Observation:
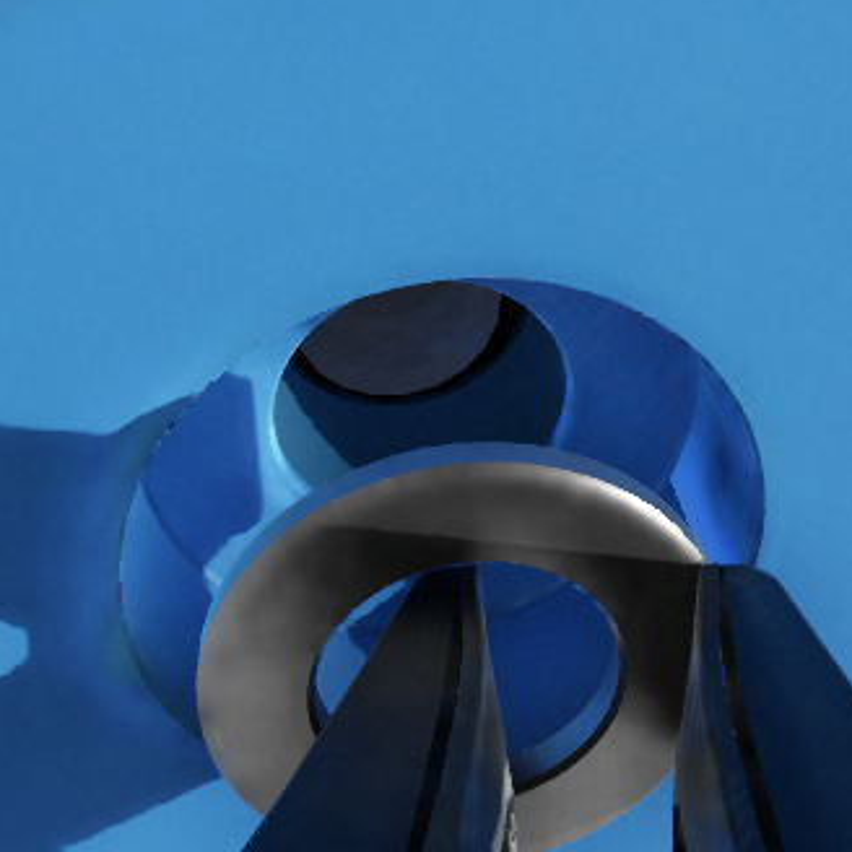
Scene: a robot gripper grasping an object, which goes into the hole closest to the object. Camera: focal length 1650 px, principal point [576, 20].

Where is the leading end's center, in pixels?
[465, 651]

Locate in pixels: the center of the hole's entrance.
[453, 557]

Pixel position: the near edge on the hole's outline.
[401, 289]

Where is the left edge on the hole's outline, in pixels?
[127, 635]

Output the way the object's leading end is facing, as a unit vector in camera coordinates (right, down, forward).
[-0.15, -0.39, 0.91]

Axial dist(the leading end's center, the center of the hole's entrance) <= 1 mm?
no

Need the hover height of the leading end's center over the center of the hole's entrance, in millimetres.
8

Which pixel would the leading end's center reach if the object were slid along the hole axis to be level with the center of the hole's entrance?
[446, 553]

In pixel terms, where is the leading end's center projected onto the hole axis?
[472, 655]

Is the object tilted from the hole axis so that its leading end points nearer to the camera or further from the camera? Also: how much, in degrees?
1° further

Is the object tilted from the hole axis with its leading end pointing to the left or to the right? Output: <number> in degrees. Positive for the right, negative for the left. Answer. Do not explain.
3

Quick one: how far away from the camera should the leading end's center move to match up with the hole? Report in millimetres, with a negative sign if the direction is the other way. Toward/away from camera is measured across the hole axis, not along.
0
